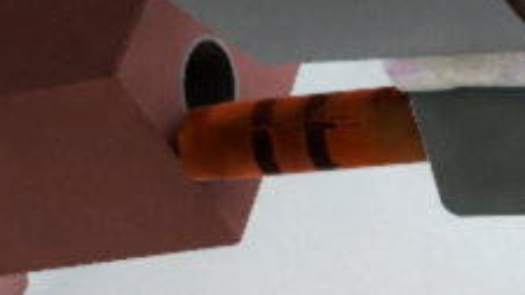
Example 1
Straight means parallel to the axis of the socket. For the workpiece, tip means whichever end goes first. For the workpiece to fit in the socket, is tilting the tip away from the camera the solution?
Yes
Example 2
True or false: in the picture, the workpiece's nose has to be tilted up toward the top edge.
False
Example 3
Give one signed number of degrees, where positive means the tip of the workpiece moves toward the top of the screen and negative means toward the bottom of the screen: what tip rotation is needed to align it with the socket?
-3
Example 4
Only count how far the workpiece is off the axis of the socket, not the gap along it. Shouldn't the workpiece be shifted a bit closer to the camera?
No
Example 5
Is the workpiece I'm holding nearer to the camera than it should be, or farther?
It's nearer than it should be.
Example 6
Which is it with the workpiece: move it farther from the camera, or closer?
Move it farther from the camera, 8 mm.
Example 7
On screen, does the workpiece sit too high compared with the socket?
No
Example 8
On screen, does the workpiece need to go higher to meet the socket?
Yes
